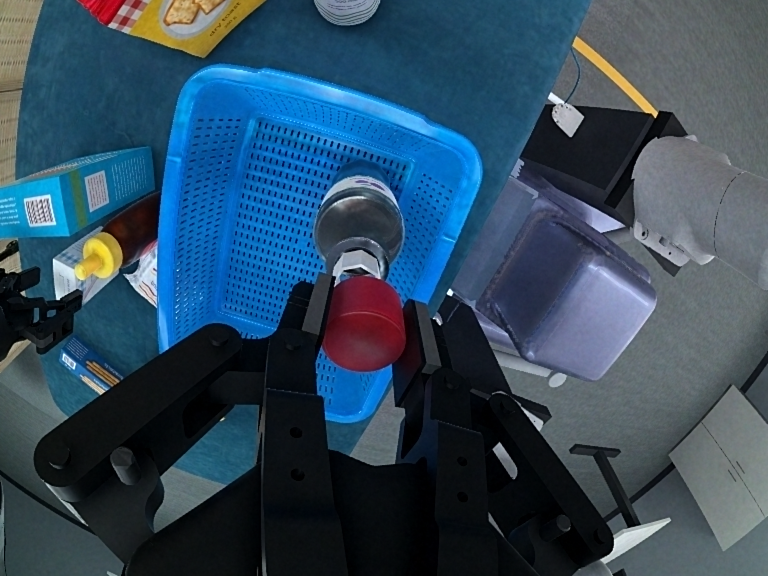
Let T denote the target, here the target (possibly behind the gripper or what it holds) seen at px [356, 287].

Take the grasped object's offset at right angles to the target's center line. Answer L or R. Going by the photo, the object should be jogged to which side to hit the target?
L
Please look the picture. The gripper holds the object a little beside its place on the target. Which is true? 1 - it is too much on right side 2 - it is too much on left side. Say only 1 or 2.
1
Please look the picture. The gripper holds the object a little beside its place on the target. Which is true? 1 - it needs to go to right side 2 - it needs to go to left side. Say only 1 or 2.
2
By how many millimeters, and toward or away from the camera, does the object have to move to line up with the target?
8 mm away from the camera.
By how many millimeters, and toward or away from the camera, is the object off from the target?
8 mm toward the camera.
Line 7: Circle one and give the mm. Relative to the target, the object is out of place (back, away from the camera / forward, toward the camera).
Forward, toward the camera, 8 mm
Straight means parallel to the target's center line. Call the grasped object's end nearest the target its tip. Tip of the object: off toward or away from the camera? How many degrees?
Toward, 4°
